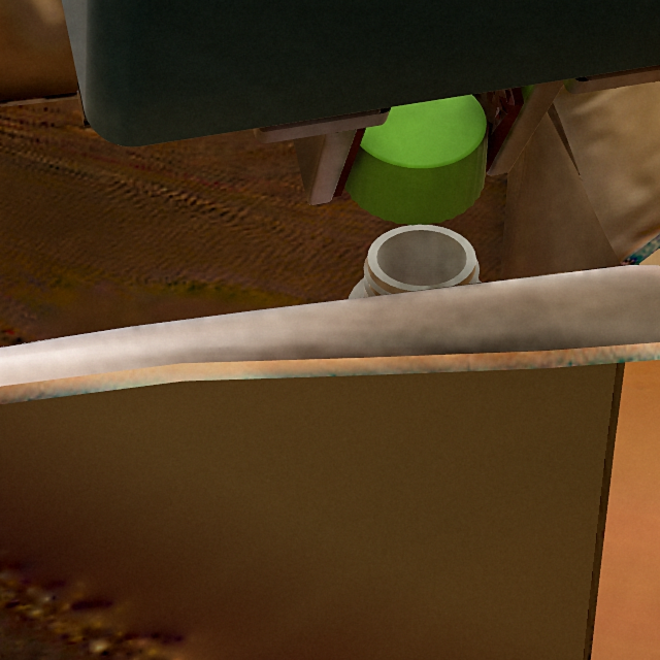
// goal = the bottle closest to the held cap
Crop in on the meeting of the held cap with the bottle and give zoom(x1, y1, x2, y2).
zoom(280, 90, 570, 380)
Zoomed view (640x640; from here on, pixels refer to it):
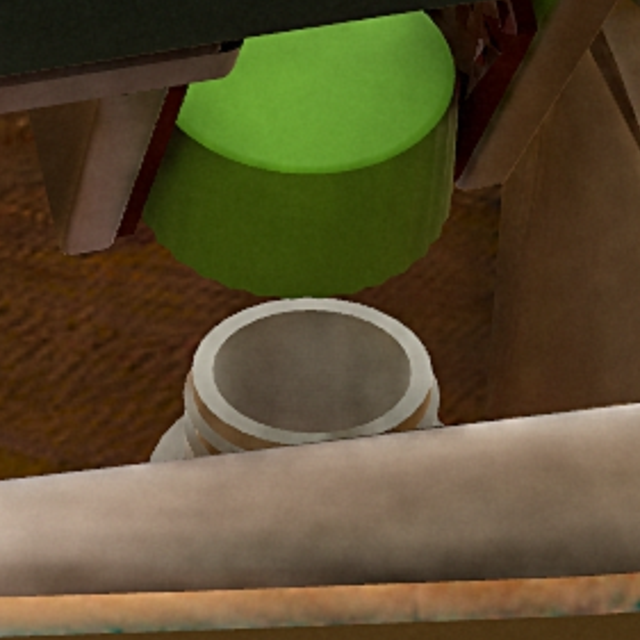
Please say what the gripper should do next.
Swing the held cap's top 2 degrees to the left and 8 degrees away from the viewer, pivoting on its bottom. Shift the held cap 2.2 mm to the right and 4.1 mm away from the viewer. Then slide it straight on.
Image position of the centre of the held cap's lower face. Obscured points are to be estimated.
(293, 187)
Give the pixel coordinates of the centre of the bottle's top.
(312, 370)
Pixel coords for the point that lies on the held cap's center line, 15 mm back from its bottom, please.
(301, 75)
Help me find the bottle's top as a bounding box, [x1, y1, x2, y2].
[192, 297, 432, 446]
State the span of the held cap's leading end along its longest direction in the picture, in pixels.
317 px
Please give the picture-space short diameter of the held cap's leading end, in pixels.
219 px
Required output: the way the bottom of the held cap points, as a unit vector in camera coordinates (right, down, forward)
[-0.03, 0.67, 0.74]
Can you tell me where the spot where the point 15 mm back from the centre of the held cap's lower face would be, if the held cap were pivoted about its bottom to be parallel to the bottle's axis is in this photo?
(295, 62)
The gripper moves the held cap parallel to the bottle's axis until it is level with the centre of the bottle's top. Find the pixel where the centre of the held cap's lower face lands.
(289, 394)
